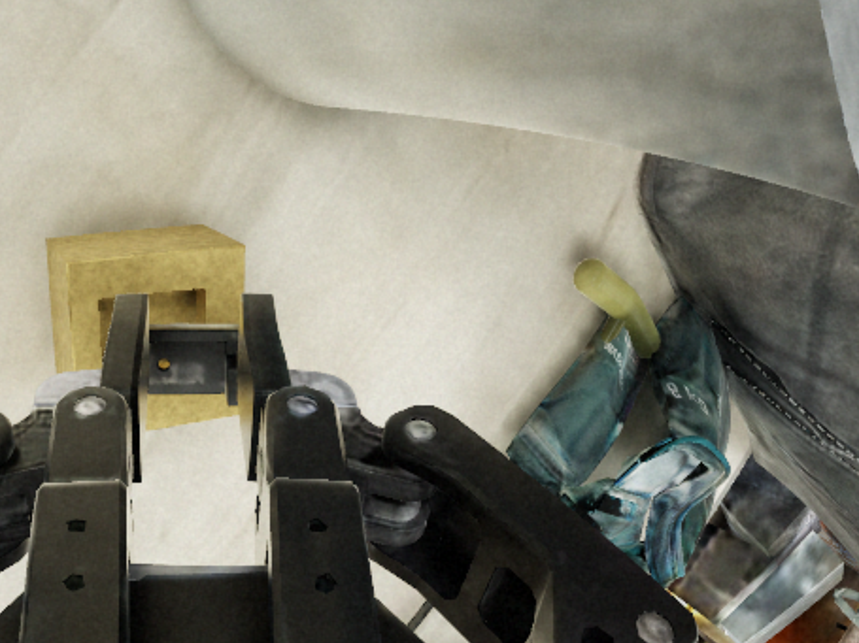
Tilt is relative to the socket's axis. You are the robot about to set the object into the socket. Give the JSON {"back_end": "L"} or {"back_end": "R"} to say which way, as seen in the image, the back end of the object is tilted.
{"back_end": "L"}

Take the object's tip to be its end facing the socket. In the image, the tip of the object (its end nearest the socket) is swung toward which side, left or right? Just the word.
right

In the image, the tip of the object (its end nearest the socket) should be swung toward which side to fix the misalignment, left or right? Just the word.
left

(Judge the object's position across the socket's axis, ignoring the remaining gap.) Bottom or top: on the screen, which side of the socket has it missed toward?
bottom

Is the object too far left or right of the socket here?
right

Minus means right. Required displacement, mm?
5 mm

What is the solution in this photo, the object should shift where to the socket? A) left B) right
A
